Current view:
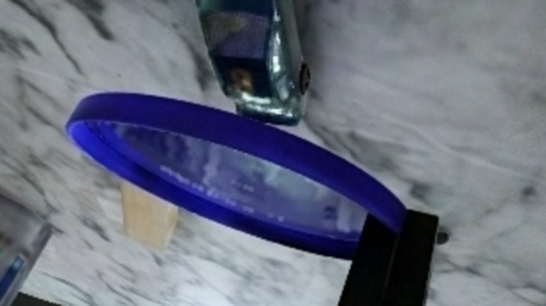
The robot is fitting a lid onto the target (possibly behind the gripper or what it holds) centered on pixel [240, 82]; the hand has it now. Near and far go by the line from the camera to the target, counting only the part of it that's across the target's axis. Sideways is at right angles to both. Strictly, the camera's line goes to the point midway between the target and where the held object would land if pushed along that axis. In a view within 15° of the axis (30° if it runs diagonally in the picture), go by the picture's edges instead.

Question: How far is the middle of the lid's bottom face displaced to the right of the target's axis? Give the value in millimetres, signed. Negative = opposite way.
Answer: 11.7

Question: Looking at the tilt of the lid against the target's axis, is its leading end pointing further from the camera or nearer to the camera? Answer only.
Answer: nearer

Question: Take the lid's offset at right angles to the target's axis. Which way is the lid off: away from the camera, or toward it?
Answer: away

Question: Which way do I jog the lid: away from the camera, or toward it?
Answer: toward

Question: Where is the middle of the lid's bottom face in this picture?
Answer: [244, 174]

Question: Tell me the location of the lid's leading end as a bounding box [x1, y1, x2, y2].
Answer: [81, 86, 413, 237]

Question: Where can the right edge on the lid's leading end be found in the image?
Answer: [397, 235]

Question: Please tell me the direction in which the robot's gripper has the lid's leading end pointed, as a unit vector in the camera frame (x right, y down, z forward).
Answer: [0.30, -0.82, 0.49]

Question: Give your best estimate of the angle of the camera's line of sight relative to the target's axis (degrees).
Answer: 53

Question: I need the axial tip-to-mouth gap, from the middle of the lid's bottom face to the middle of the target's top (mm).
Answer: 24.6

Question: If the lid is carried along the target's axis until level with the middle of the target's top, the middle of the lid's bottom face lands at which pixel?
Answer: [275, 103]

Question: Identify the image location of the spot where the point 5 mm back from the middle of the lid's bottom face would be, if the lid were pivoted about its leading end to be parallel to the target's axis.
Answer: [236, 191]
